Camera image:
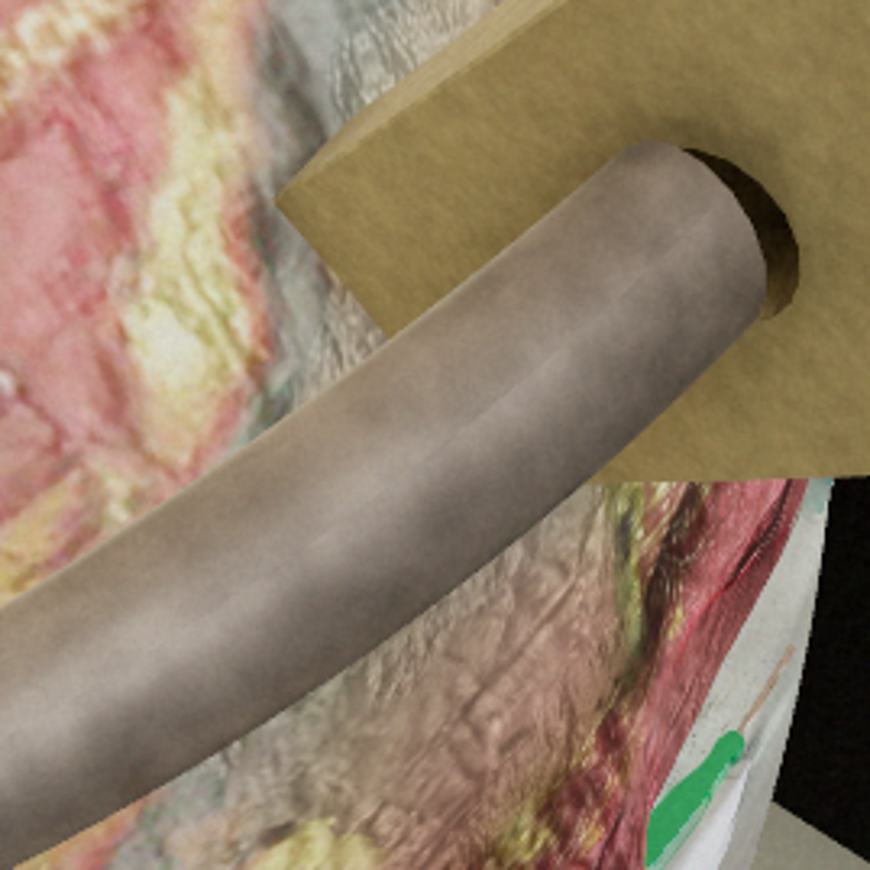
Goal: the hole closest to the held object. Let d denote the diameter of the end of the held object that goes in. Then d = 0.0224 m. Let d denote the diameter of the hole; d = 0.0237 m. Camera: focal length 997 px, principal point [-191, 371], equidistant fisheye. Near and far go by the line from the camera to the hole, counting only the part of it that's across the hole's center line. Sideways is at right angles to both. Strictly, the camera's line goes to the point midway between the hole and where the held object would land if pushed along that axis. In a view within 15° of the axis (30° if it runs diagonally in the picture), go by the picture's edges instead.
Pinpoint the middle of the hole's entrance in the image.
[708, 239]
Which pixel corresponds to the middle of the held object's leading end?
[686, 237]
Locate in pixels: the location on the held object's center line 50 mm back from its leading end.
[330, 532]
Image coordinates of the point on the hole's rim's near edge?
[745, 171]
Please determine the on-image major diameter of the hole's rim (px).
209 px
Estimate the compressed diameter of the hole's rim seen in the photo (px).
140 px
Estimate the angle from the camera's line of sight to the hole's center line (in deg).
47 deg
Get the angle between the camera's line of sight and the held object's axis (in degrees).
55 deg
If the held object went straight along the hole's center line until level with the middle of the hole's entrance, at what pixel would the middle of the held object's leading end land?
[706, 202]
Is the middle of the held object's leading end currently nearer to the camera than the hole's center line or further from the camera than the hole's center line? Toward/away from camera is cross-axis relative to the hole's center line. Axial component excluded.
Nearer
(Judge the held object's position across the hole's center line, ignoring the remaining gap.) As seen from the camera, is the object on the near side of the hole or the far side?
near
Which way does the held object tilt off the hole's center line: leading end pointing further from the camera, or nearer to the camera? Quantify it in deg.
Nearer, 6 deg
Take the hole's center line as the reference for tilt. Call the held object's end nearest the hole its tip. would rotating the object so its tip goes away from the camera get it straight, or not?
yes
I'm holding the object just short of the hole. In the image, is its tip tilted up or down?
Down
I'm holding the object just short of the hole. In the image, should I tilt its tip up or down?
Up
